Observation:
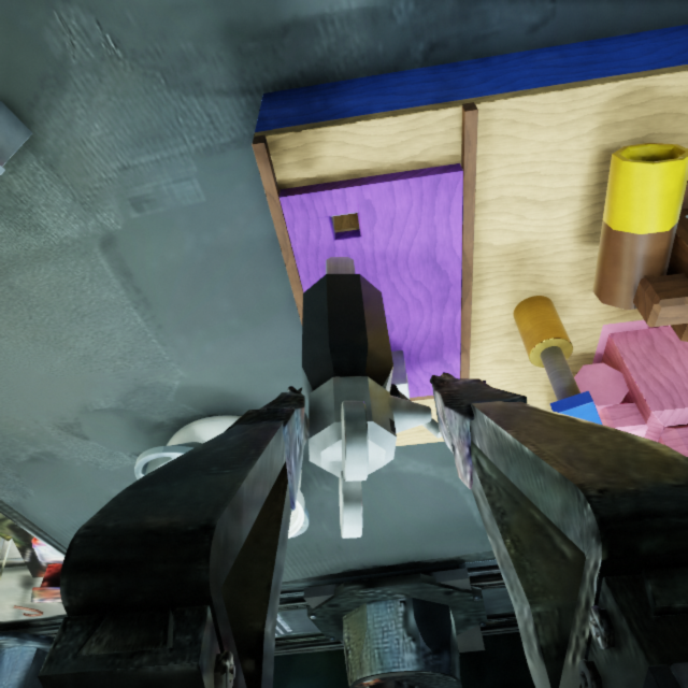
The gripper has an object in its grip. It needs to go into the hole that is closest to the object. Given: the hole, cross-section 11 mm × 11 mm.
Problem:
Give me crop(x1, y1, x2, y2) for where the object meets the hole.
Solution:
crop(260, 170, 460, 370)
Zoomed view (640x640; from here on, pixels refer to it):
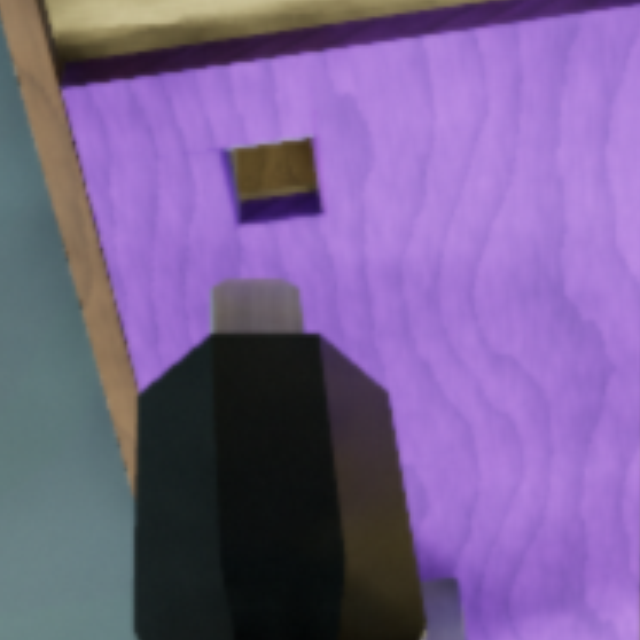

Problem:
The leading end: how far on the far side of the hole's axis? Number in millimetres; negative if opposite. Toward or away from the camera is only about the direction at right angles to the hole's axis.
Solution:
-5

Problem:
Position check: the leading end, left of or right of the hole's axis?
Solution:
Left

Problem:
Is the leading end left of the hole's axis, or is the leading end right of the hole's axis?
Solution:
Left

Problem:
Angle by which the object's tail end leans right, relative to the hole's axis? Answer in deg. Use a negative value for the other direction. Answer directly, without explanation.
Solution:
1.4

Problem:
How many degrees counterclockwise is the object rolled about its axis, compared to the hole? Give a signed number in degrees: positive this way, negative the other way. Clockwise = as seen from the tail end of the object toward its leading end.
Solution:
-9.6

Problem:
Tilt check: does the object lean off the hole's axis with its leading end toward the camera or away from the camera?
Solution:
Away

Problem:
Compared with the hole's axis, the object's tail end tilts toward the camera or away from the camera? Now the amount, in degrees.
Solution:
Toward, 2.4°
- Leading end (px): (253, 304)
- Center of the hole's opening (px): (274, 183)
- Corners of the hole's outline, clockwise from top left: (223, 151), (313, 138), (324, 215), (237, 226)
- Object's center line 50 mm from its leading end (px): (274, 605)
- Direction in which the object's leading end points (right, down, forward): [-0.05, -0.68, 0.74]
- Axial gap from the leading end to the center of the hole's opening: 33 mm
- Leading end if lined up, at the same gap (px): (281, 336)
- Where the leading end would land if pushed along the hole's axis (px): (248, 152)
